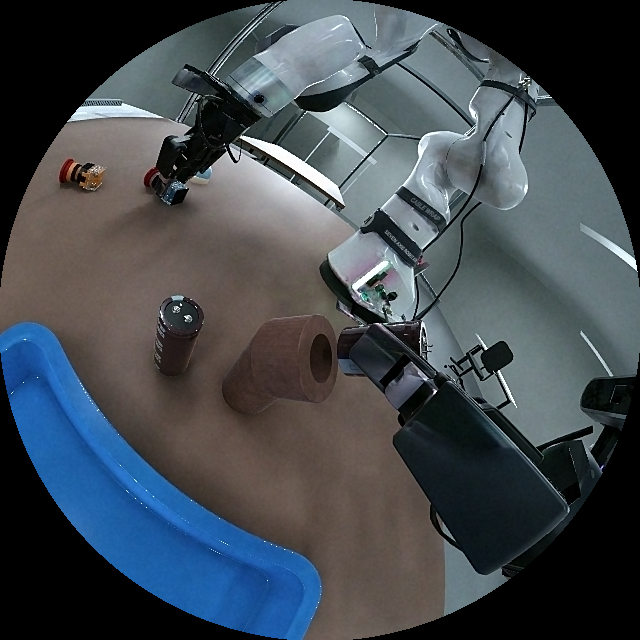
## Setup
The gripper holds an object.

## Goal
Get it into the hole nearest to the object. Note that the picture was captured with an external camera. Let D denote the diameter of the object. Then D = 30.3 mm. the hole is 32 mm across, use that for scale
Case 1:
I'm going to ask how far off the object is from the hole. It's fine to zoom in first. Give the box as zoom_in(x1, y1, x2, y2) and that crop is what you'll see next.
zoom_in(280, 240, 480, 440)
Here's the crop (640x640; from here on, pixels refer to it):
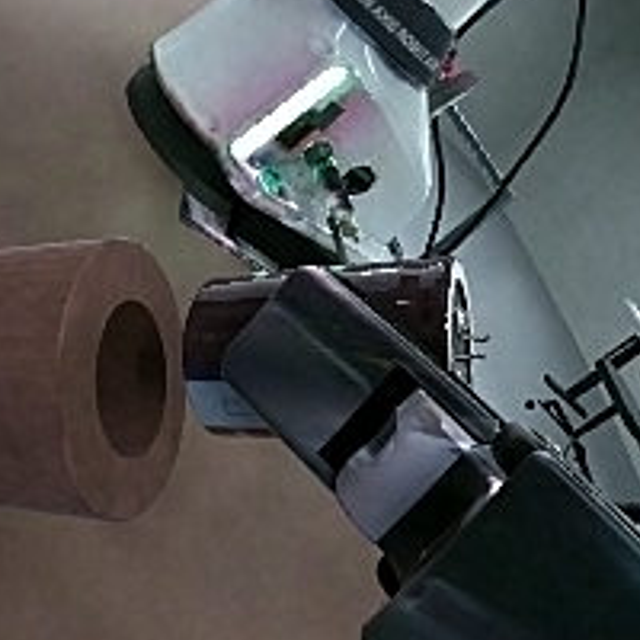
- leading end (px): (220, 356)
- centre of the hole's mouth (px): (134, 379)
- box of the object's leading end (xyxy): [179, 276, 254, 436]
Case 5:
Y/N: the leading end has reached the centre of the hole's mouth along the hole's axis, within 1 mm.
no
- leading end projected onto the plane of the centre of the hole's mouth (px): (133, 358)
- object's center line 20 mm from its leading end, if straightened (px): (324, 353)
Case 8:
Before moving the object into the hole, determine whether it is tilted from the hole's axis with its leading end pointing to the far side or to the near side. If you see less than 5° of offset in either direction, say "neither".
far side
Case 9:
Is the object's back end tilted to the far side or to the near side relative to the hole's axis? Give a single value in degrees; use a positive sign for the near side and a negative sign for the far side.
9
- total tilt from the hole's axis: 9°
